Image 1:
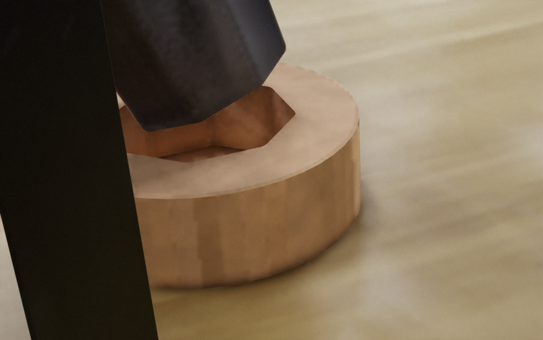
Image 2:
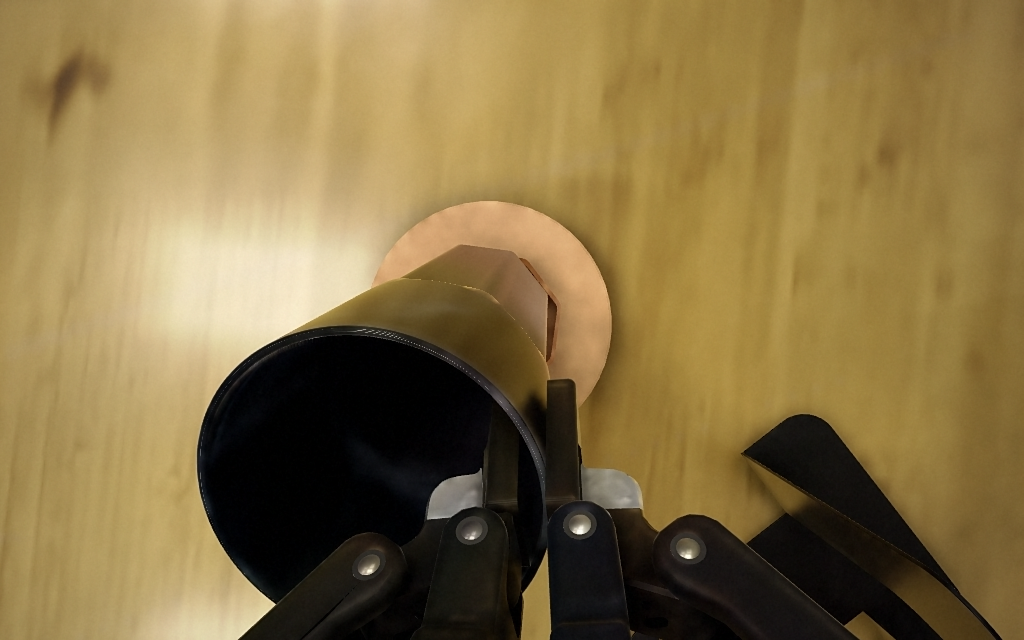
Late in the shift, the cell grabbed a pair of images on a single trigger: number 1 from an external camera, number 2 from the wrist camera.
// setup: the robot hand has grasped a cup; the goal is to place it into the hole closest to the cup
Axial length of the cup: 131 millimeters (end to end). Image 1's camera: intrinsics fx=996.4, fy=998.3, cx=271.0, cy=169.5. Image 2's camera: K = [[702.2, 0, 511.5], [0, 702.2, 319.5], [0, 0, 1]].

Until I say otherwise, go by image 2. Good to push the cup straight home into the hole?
No. Tilt the cup's back end 8 degrees to the right and 19 degrees toward the top of the picture, pivoting on its leading end. Shift the cup 2.6 mm to the right and 5.5 mm toward the bottom of the picture. Then slide it straight in.
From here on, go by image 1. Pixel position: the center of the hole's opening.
(199, 117)
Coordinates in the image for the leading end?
(209, 83)
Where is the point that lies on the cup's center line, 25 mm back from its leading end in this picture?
(171, 13)
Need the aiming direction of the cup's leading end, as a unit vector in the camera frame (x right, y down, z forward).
[0.42, 0.79, 0.46]
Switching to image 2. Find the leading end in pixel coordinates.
(480, 309)
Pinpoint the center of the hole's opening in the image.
(488, 323)
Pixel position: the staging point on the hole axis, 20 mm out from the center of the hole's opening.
(486, 323)
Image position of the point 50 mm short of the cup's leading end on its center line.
(452, 357)
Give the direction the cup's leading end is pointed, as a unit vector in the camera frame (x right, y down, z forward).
[0.14, -0.32, 0.94]
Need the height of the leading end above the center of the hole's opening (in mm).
9.2 mm
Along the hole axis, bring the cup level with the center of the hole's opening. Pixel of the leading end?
(482, 310)
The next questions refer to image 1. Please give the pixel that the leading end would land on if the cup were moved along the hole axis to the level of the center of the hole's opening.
(211, 110)
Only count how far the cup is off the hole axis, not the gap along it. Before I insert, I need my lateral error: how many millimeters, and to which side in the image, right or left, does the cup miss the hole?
4.1 mm, right
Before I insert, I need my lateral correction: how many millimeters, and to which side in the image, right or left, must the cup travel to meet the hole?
4.1 mm, left
